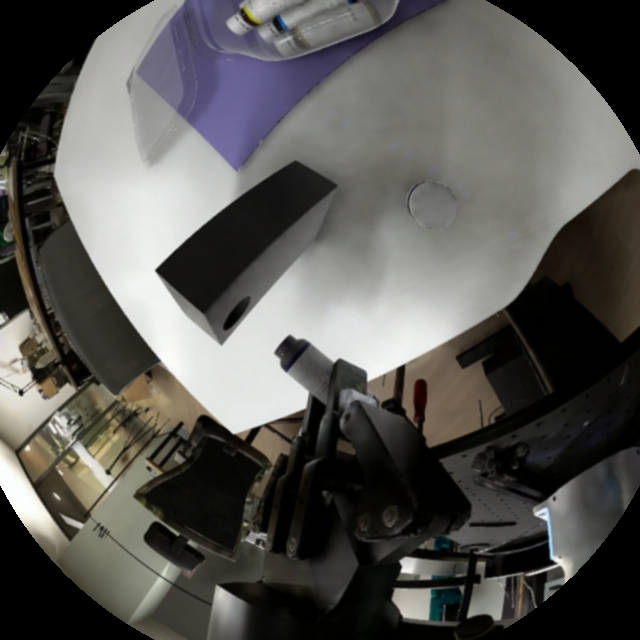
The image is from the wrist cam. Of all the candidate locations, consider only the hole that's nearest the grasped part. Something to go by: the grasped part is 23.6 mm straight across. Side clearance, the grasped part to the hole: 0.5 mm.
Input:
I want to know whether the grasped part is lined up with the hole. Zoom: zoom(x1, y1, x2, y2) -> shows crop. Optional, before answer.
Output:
zoom(170, 260, 350, 440)
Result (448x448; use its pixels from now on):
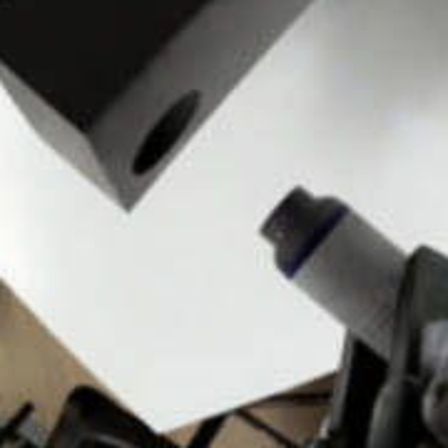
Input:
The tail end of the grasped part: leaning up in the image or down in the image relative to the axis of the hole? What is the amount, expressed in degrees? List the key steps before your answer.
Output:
Leading end at [279, 209]
30 mm back along its center line: [372, 287]
If it were straight, that would be at [376, 280]
The difference has a component of 7.9 px down in the image
At about 4.01 px/mm, that's 7.9 / 4.01 = 2.0 mm
Its tail end leans asin(2.0 / 30) = 4° that way, so its leading end points up in the image
=> Down, 4°
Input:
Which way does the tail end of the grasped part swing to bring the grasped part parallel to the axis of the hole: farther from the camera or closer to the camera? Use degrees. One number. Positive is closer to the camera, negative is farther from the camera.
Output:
-5
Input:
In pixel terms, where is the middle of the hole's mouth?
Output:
[167, 133]
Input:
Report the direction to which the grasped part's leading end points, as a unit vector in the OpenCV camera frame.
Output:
[-0.77, -0.64, 0.07]
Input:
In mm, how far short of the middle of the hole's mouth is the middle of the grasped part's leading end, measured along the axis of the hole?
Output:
30.8 mm
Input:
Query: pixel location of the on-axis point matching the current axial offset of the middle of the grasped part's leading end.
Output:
[272, 214]
